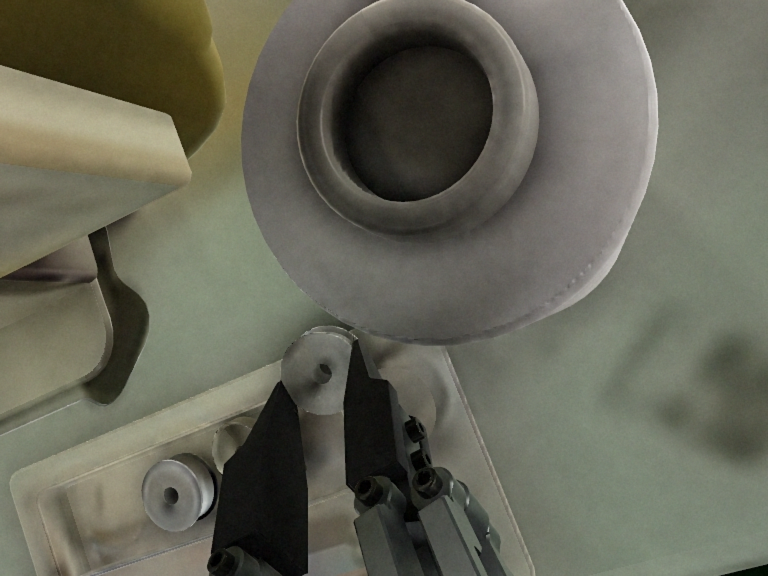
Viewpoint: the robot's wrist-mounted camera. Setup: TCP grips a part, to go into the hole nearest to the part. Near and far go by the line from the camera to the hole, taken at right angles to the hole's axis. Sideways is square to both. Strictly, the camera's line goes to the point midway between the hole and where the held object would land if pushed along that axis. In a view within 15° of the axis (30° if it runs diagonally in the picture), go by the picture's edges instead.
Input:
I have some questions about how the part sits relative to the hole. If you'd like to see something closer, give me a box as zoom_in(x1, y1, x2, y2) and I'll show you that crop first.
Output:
zoom_in(200, 200, 520, 520)
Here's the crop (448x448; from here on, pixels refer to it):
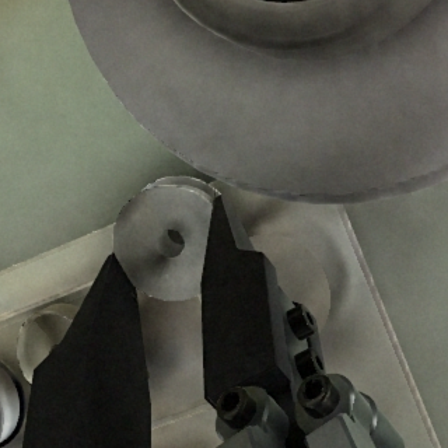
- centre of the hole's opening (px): (270, 295)
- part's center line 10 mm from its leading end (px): (170, 243)
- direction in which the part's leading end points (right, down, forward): [0.14, -0.14, 0.98]
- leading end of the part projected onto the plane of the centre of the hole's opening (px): (187, 228)
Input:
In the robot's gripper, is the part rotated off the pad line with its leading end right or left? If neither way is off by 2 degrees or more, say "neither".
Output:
neither
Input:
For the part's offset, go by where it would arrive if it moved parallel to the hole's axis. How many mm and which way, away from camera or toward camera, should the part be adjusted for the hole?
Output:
11.4 mm toward the camera.
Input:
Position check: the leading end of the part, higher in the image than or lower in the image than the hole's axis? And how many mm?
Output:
higher, 21.6 mm
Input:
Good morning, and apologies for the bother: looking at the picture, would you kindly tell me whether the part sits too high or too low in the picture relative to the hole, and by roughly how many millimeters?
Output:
Too high, by 21.6 mm
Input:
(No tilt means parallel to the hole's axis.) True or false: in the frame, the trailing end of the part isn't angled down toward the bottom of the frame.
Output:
False
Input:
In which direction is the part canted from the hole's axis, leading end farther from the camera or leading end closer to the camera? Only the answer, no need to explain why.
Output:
farther
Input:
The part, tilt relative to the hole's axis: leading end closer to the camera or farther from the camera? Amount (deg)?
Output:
farther, 5 degrees
